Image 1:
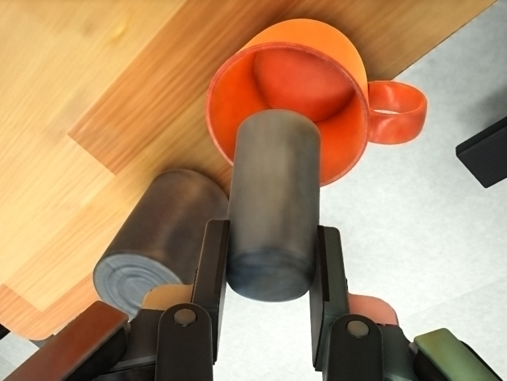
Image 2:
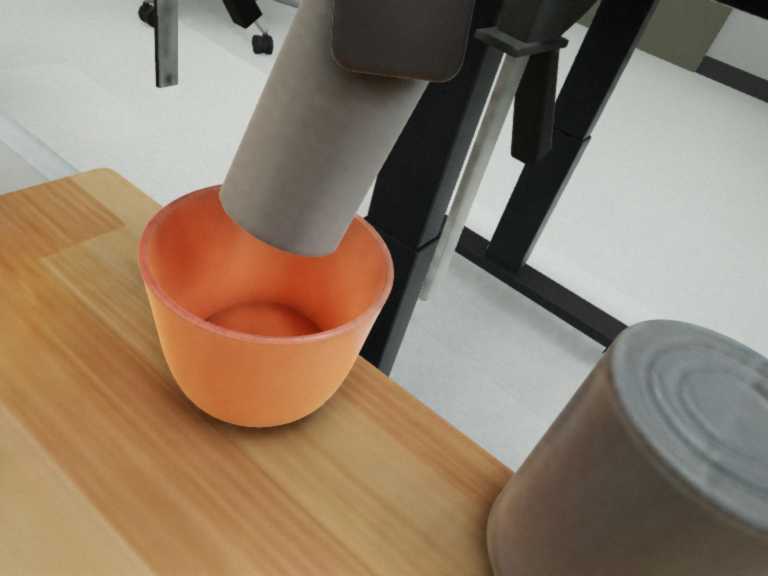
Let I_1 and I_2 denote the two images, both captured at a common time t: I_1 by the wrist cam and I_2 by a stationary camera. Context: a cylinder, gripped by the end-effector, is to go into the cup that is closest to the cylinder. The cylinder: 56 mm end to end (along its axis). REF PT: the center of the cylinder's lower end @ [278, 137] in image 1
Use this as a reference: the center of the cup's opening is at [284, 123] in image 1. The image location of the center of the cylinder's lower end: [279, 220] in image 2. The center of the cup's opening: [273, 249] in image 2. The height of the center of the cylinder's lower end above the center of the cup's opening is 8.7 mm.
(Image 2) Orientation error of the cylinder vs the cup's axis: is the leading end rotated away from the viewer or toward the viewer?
Toward
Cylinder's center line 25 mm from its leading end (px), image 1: [274, 197]
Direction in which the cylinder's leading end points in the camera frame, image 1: [0.08, -0.81, 0.59]
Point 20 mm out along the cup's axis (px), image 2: [282, 175]
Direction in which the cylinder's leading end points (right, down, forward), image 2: [-0.49, 0.76, 0.43]
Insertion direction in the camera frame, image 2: [-0.22, 0.73, 0.65]
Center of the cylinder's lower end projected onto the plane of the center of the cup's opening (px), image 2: [276, 250]
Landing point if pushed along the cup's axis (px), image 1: [284, 124]
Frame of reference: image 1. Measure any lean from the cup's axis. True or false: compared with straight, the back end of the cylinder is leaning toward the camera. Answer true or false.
false
